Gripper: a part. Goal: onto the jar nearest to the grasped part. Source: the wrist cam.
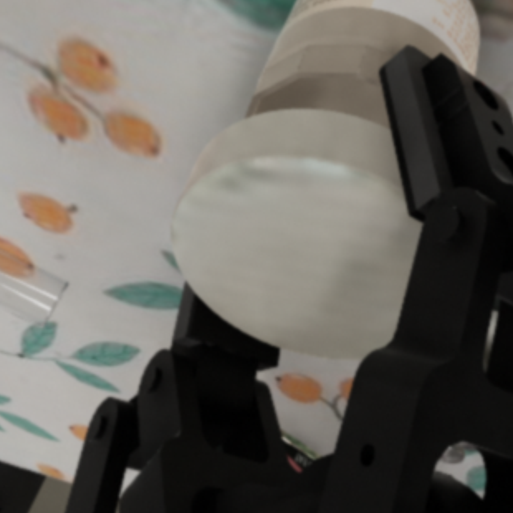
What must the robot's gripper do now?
Swing the part's rear end 4° away from the camera, pivoting on its leading end. Move the part 1.9 mm away from the camera. Then slide it straight on.
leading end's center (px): (326, 218)
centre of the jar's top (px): (347, 158)
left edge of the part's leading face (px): (191, 179)
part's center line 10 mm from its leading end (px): (315, 259)
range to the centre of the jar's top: 16.1 cm
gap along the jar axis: 18.2 mm
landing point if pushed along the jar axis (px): (346, 151)
